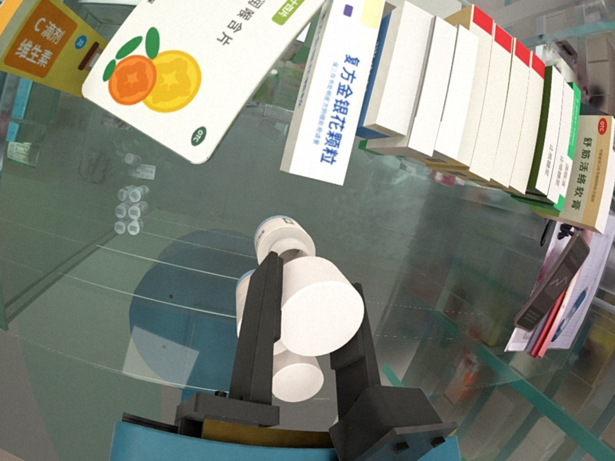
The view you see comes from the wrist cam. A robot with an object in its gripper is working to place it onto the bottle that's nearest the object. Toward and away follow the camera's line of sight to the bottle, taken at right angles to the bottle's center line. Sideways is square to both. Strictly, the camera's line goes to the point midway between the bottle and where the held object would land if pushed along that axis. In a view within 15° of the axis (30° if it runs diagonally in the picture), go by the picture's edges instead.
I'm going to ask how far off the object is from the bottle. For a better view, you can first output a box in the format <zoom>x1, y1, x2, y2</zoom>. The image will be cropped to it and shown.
<zoom>240, 220, 380, 360</zoom>
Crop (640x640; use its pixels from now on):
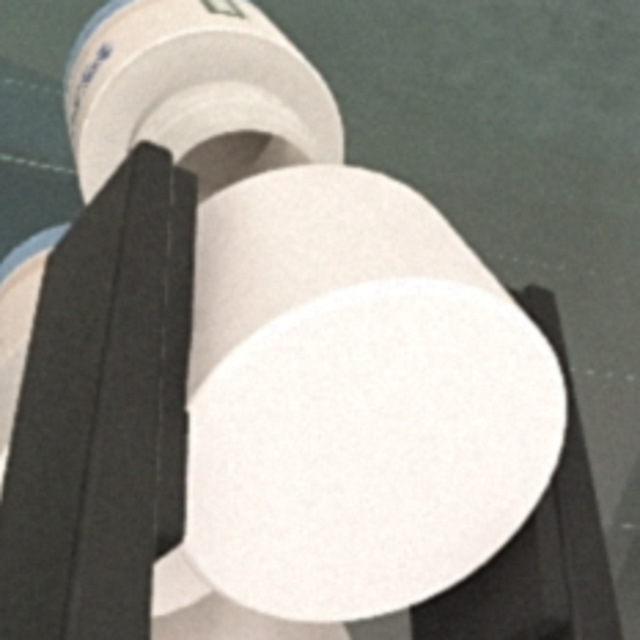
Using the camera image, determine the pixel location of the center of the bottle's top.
(242, 213)
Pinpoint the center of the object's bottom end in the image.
(298, 330)
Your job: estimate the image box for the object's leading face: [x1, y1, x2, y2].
[117, 163, 467, 477]
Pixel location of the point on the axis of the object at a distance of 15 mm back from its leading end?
(339, 404)
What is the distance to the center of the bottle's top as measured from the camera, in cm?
18.4 cm
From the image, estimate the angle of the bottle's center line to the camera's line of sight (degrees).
23°
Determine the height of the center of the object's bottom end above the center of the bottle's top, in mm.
35.3 mm
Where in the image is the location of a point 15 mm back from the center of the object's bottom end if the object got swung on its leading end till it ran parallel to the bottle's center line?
(331, 393)
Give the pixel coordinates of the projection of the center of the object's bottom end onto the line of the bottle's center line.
(301, 323)
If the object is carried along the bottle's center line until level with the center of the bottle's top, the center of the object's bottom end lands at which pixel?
(239, 219)
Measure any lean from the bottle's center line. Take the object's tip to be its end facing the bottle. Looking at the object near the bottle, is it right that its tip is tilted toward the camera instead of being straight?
Yes
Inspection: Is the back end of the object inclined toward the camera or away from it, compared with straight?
The back end is inclined 6° away from the camera.
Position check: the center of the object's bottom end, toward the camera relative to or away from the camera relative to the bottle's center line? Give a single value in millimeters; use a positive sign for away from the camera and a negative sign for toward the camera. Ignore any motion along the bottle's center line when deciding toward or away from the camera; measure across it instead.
0.6
